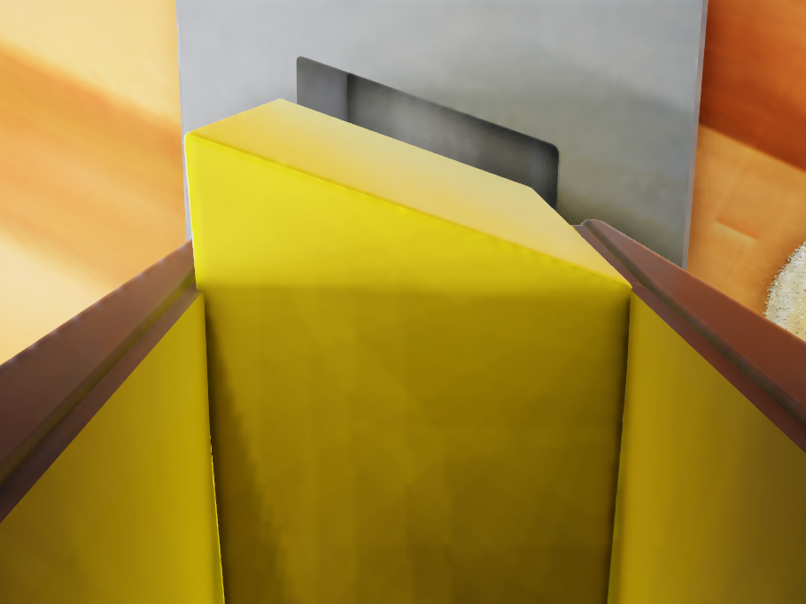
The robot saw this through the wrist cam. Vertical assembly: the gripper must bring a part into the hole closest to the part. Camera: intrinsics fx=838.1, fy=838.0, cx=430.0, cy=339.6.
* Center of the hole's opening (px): (422, 282)
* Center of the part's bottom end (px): (408, 321)
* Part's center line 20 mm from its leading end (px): (412, 388)
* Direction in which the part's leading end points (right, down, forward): [-0.04, -0.32, 0.95]
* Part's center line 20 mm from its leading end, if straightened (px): (354, 361)
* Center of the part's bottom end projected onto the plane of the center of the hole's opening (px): (421, 311)
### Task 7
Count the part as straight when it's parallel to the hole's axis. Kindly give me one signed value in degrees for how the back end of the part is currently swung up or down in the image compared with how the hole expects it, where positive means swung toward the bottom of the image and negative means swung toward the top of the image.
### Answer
+7°
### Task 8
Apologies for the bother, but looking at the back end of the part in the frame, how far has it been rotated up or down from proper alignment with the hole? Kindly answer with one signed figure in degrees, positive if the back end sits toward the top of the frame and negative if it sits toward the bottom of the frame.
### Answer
-7°
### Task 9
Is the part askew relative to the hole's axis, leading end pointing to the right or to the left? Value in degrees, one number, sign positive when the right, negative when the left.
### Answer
-15
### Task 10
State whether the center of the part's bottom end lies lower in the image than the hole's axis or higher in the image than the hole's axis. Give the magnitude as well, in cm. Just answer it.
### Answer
0.35 cm lower
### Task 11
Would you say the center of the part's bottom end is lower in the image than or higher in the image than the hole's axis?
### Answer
Lower
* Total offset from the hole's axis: 0.35 cm
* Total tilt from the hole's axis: 16 deg
